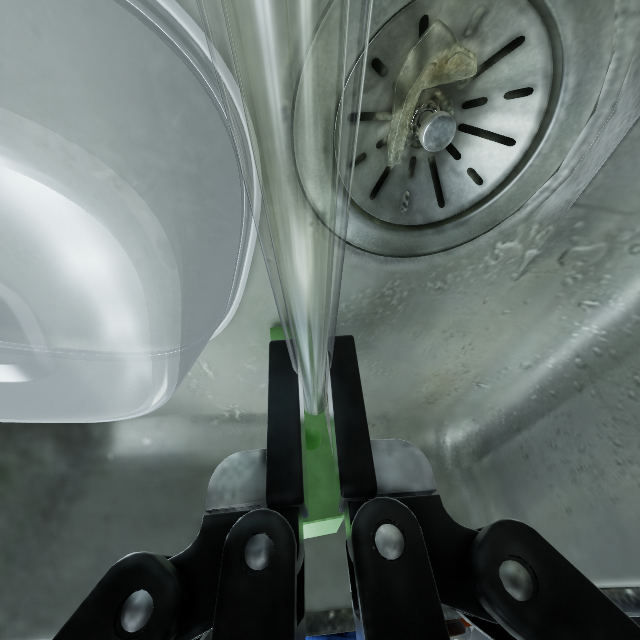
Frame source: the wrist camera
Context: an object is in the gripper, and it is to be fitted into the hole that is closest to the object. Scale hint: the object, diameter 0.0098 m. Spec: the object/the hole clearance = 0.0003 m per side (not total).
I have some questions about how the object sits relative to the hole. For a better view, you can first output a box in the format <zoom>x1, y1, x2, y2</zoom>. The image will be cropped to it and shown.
<zoom>220, 330, 380, 490</zoom>
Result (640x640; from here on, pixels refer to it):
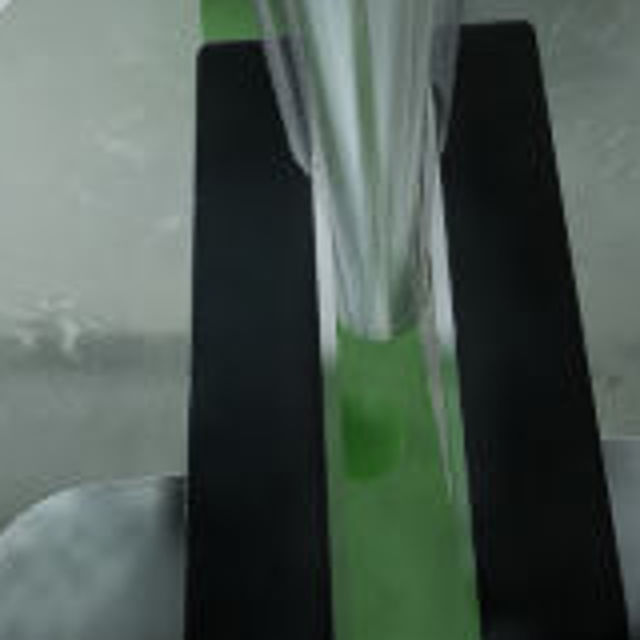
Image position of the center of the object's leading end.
[379, 289]
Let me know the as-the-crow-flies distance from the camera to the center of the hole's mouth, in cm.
15.8 cm
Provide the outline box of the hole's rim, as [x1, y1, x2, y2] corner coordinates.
[315, 391, 405, 481]
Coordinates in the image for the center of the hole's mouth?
[360, 435]
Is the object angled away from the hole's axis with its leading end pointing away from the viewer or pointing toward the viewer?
away
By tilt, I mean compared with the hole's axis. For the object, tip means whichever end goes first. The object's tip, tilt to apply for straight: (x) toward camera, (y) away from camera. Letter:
x
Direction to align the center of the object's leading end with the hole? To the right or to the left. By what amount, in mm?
1.5 mm left
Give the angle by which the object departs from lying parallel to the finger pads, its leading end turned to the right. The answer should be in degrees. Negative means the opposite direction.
0.0
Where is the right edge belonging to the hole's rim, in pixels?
[405, 436]
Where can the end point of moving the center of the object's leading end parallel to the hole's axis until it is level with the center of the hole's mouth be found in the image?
[373, 421]
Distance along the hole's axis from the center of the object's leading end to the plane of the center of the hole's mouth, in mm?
34.0 mm
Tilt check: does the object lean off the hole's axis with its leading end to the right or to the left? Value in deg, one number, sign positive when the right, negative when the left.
1.5
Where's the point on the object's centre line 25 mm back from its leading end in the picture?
[375, 228]
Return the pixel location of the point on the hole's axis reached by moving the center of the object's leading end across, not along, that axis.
[363, 305]
